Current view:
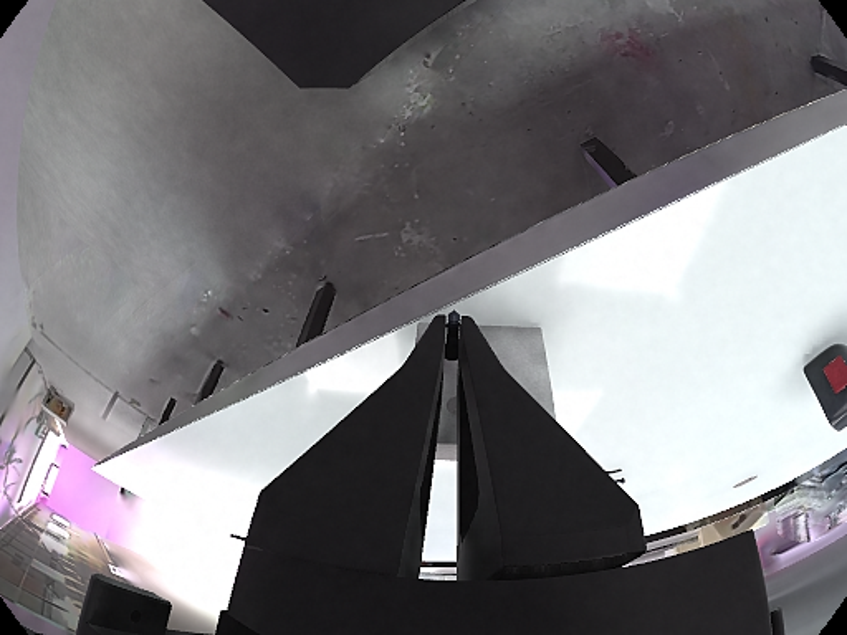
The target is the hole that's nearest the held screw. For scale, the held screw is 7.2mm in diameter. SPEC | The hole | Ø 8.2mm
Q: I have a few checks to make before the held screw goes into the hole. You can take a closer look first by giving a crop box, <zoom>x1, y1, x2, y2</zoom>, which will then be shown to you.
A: <zoom>350, 290, 520, 460</zoom>
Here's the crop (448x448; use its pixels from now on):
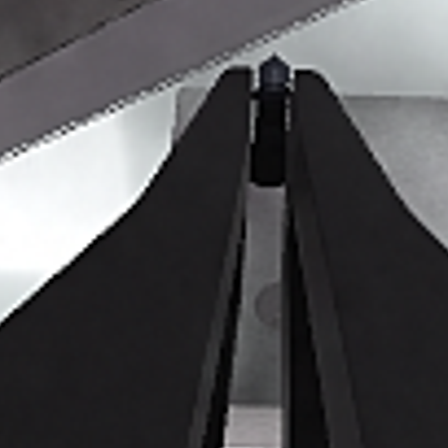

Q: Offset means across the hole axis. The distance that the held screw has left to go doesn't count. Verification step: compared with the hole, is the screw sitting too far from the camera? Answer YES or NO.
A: YES

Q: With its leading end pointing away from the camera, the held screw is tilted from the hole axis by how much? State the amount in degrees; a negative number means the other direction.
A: +1

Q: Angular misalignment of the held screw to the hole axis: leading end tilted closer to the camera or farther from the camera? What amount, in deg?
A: farther, 1 deg

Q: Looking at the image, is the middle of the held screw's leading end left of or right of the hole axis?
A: left

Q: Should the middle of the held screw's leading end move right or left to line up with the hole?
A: right

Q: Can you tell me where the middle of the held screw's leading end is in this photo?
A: (267, 164)

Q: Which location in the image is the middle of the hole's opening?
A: (282, 306)

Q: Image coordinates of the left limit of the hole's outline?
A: (253, 303)

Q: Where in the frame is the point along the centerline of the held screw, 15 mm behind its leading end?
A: (273, 79)

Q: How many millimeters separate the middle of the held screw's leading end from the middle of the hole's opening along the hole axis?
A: 29.1 mm

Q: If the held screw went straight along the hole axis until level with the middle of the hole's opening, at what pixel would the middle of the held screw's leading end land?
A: (259, 287)

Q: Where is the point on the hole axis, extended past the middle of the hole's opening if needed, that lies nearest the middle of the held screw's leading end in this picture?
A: (295, 184)

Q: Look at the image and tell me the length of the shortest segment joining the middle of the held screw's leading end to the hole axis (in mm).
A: 4.5 mm
